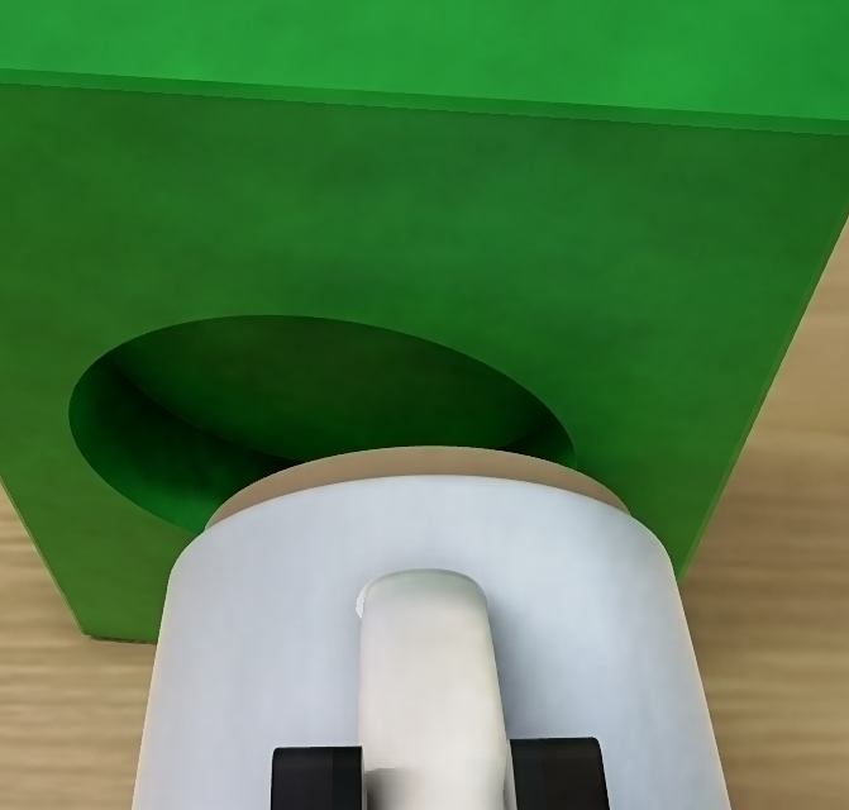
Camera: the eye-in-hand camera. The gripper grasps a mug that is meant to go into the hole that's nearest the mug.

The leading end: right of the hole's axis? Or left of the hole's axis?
right
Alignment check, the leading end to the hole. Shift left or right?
left
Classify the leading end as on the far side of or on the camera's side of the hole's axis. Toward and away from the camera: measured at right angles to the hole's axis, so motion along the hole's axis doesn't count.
far side
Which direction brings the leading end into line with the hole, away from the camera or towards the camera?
towards
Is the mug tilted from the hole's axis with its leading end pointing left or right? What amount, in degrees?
7 degrees left
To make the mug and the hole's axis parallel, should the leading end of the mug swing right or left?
right
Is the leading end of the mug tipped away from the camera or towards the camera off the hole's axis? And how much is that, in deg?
1 degree away
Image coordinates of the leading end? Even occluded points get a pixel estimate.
(416, 549)
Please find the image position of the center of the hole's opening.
(320, 460)
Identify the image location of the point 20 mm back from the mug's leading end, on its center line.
(421, 666)
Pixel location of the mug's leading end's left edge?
(200, 547)
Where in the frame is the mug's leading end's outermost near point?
(437, 443)
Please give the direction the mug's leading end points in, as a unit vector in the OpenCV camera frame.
[-0.01, -0.86, 0.51]
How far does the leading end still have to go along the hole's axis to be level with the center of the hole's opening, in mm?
12 mm
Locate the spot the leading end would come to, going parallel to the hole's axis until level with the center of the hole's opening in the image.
(422, 486)
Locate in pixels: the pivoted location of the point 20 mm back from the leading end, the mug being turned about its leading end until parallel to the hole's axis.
(405, 666)
